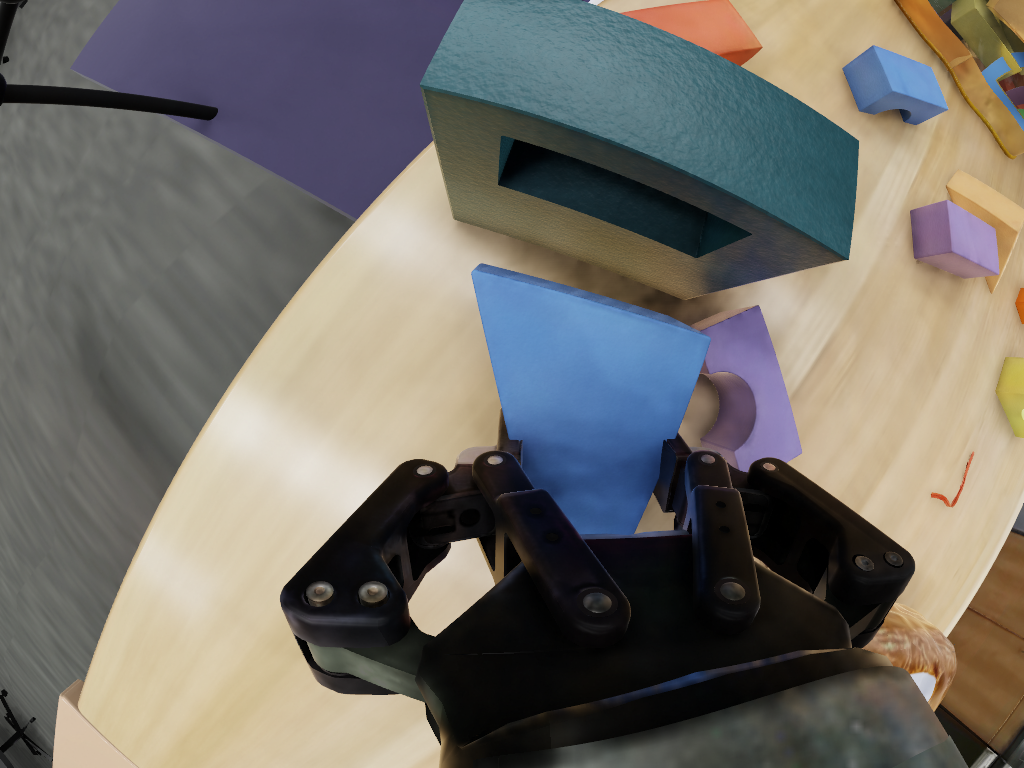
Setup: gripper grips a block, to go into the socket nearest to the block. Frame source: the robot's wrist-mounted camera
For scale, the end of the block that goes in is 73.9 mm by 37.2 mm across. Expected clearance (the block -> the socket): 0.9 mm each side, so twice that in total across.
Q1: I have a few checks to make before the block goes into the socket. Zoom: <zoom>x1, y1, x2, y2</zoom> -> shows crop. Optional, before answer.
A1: <zoom>370, 30, 980, 640</zoom>
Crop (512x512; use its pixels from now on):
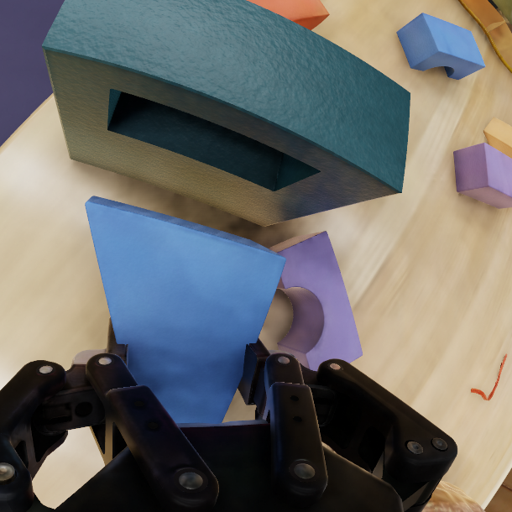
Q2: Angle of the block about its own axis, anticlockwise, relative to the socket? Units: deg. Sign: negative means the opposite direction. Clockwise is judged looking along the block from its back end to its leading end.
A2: -2
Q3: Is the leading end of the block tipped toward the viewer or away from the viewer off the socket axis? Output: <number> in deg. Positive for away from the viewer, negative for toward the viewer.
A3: -14
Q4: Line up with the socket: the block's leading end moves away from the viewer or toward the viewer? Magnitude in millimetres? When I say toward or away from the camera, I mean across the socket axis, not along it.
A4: 10 mm toward
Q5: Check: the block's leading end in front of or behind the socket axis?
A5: Behind
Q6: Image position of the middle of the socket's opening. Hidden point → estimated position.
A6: (206, 144)
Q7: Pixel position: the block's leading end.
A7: (183, 222)
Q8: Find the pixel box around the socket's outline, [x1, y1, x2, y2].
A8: [107, 87, 321, 191]
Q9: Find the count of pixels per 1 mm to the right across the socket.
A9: 2.7
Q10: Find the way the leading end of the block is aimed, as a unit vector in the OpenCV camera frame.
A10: [0.25, -0.92, -0.29]
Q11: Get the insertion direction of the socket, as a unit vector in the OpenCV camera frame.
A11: [0.31, -0.95, -0.05]
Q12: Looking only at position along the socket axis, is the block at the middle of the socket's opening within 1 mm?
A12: No
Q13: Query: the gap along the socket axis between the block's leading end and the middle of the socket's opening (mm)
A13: 29
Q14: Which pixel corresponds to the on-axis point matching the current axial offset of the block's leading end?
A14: (185, 217)
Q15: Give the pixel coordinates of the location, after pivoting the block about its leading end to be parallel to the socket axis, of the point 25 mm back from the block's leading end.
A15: (163, 284)
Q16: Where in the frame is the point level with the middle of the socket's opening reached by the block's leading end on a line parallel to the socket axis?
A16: (204, 154)
